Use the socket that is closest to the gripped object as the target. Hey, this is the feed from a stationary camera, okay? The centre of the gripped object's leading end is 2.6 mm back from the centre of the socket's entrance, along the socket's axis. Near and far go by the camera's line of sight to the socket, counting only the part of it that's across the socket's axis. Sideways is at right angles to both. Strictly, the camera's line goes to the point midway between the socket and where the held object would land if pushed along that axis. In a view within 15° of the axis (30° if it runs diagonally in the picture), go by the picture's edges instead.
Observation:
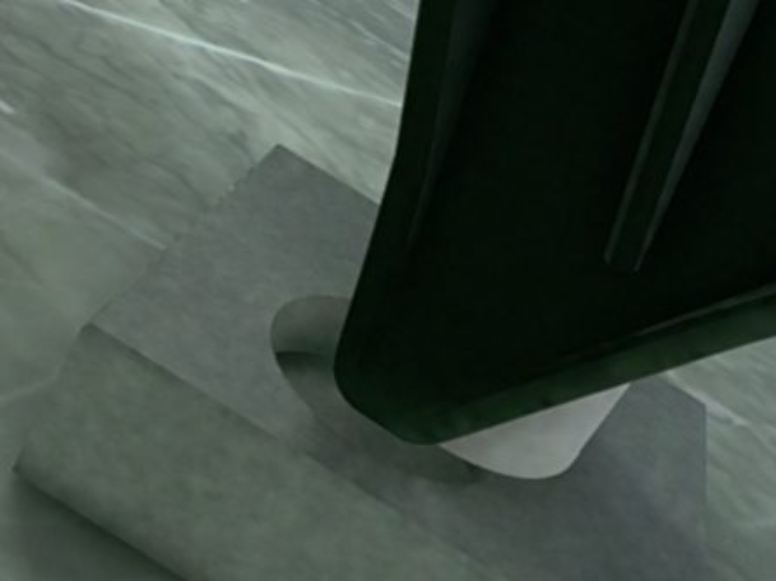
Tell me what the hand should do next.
Shift the gripped object 0.67 cm to the left and 0.47 cm nearer to the camera. Then push it straight in.
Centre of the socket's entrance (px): [394, 384]
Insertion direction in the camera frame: [-0.45, 0.76, 0.46]
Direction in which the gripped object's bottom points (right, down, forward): [-0.45, 0.75, 0.48]
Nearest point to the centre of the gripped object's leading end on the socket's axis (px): [405, 367]
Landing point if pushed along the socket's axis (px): [453, 400]
